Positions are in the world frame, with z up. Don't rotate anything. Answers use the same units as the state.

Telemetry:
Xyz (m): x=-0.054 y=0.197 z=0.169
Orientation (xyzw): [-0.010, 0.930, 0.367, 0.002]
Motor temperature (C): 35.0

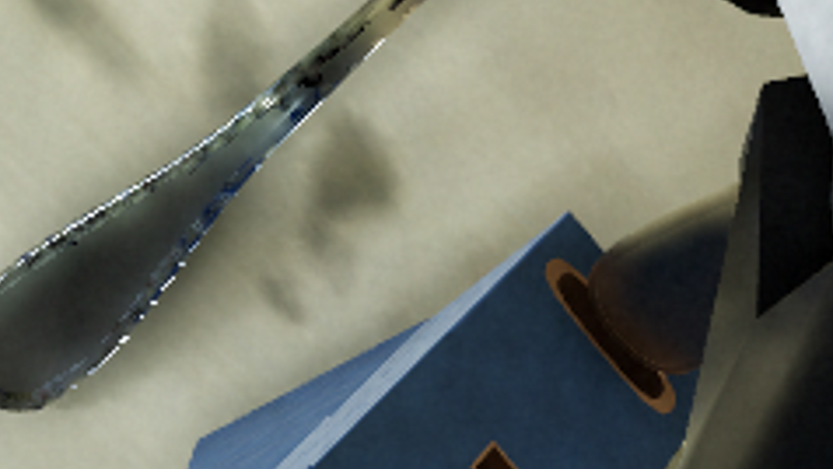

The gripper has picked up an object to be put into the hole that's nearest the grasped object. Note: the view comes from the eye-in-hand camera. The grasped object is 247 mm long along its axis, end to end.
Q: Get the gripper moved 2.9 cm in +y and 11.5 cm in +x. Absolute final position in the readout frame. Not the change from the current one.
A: x=0.061 y=0.226 z=0.169
